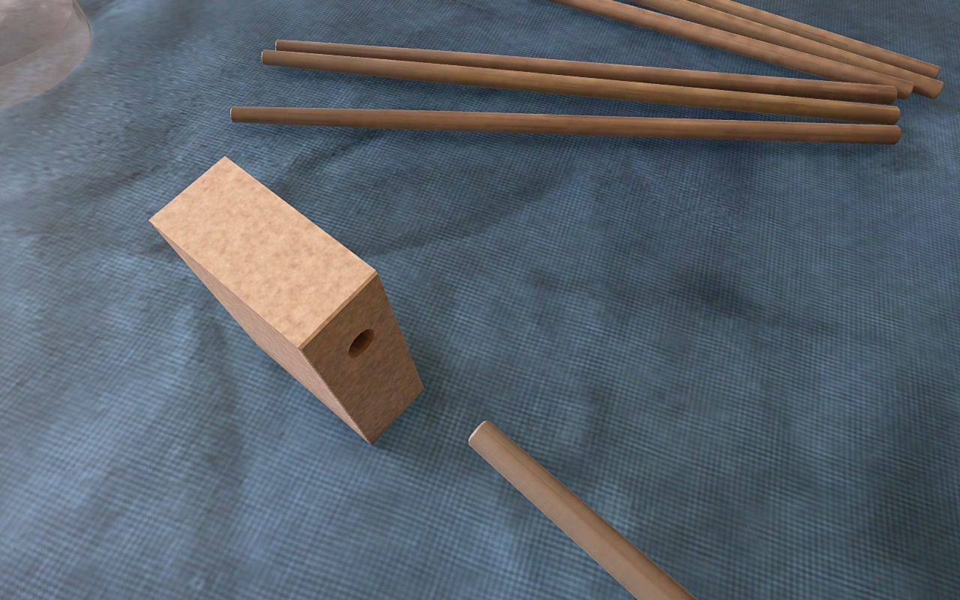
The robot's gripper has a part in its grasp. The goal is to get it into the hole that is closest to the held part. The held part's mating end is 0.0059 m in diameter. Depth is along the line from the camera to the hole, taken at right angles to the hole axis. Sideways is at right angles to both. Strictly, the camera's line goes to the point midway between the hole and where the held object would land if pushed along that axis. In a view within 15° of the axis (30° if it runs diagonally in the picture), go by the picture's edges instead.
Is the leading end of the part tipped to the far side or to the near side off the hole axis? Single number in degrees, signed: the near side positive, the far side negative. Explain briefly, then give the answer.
If it were straight, the part would be seen about 76° from end-on
It's seen about 82° from end-on
Its back end leans 82 - 76 = 6° to the far side, so its leading end points to the near side
=> 6

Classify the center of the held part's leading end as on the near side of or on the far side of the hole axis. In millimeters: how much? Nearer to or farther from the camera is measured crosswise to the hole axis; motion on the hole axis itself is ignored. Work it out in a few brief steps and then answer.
Leading end at [476, 430], hole at [361, 343]
Gap along the axis ≈ 29.3 mm
Pushed straight in, it lands at [352, 330]
Its miss has a component of 15.2 px to the near side
Scale that way ≈ 2.4 px/mm
Offset = 15.2 / 2.4 = 6.3 mm
=> 6.3 mm to the near side

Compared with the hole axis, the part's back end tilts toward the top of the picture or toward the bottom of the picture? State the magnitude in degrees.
2° down

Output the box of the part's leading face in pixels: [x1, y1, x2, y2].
[466, 418, 487, 442]

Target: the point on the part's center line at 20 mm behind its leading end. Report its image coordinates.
[571, 514]

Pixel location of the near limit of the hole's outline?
[355, 338]

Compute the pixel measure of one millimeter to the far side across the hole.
2.3

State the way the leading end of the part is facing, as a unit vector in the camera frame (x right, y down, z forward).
[-0.75, -0.62, 0.24]
